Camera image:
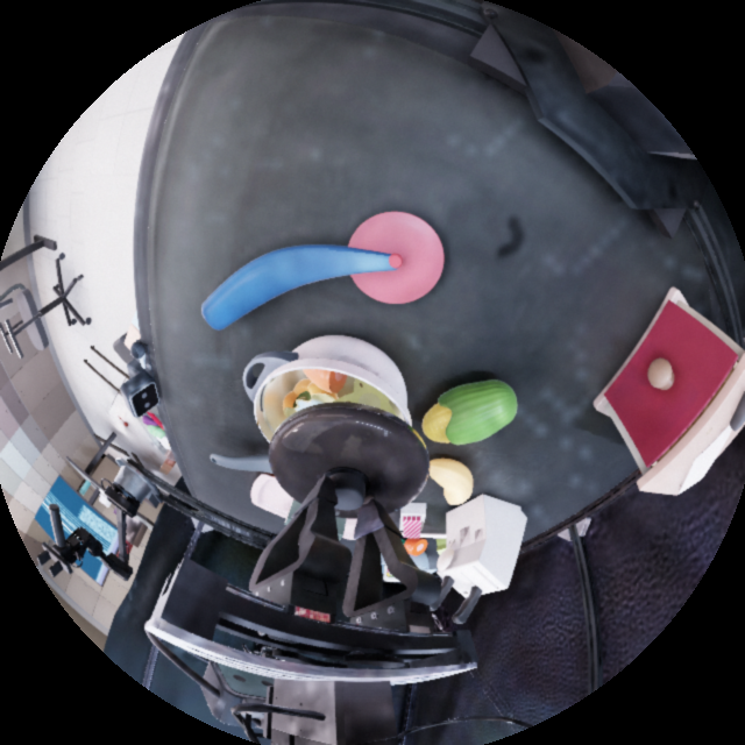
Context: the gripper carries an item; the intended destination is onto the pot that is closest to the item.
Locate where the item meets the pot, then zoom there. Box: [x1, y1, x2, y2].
[170, 290, 490, 610]
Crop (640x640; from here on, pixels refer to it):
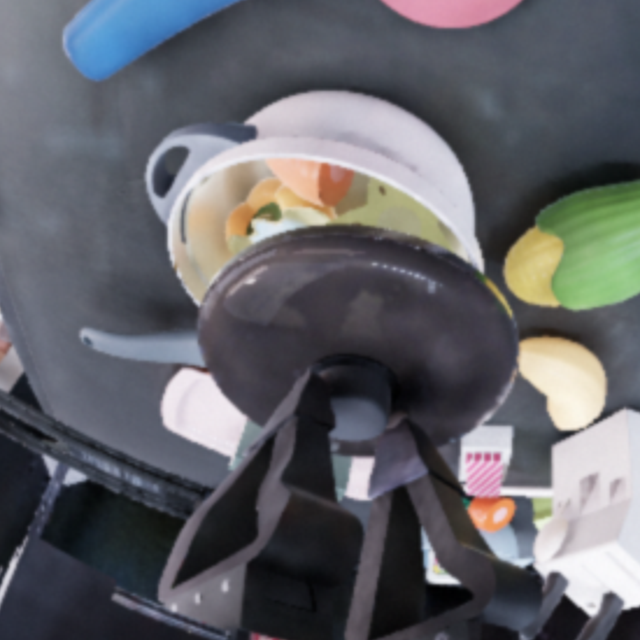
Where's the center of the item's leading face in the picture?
(356, 355)
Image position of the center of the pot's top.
(317, 288)
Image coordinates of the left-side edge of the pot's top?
(166, 243)
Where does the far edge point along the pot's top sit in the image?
(302, 368)
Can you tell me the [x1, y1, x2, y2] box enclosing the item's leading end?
[201, 221, 517, 443]
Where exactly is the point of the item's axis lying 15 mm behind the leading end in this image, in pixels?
(352, 387)
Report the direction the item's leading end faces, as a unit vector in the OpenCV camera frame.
[0.03, -0.45, 0.89]
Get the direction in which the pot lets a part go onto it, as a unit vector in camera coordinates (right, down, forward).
[0.12, -0.59, 0.80]
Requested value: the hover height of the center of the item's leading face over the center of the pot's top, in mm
14.7
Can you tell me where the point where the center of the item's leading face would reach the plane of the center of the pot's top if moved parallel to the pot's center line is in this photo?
(363, 323)
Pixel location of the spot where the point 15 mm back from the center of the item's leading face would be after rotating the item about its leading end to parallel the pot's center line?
(348, 390)
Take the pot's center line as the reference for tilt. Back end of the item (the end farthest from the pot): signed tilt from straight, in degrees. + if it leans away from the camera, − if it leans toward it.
-11°
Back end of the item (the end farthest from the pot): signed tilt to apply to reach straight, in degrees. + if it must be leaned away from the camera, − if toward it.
11°
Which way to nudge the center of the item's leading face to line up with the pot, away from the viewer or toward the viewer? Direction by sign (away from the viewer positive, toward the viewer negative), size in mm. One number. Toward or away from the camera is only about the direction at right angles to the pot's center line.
-13.3
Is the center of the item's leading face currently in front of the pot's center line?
No
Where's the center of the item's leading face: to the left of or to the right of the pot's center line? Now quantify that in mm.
19.5 mm right
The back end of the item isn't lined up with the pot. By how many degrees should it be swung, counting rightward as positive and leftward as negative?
-3°
